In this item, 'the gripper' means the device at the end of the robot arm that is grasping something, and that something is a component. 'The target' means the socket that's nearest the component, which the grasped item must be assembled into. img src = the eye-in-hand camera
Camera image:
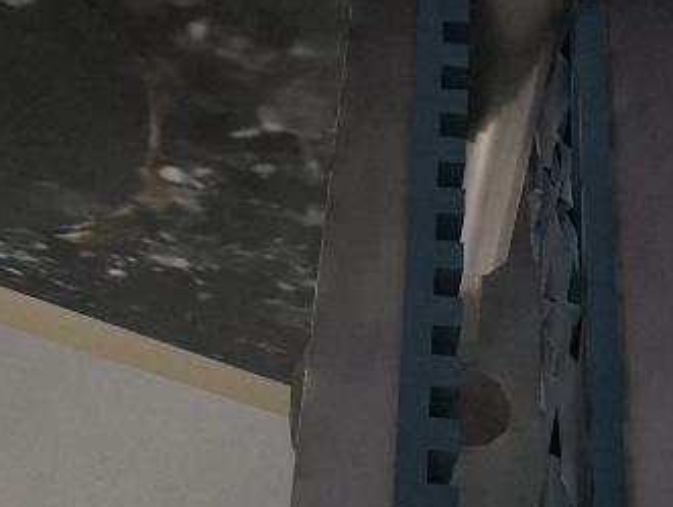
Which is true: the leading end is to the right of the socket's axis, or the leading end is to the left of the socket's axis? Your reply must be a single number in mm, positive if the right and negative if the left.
-4
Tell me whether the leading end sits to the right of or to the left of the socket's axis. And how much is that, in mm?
4 mm left
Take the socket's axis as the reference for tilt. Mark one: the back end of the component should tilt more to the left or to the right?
right
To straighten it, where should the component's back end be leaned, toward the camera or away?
It should be leaned toward the camera.
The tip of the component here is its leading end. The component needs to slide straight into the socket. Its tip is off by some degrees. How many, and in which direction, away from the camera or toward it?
4 degrees, toward the camera.
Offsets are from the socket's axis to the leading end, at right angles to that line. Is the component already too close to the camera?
No
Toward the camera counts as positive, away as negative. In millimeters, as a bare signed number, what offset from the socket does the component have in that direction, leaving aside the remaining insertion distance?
-7
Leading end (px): (454, 334)
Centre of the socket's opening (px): (468, 407)
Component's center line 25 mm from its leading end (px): (471, 233)
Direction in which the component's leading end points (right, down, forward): [-0.01, 0.64, 0.76]
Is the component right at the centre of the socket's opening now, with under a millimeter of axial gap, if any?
No
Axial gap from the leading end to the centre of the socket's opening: 4 mm
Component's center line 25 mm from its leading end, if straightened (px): (475, 249)
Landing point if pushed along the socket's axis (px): (452, 344)
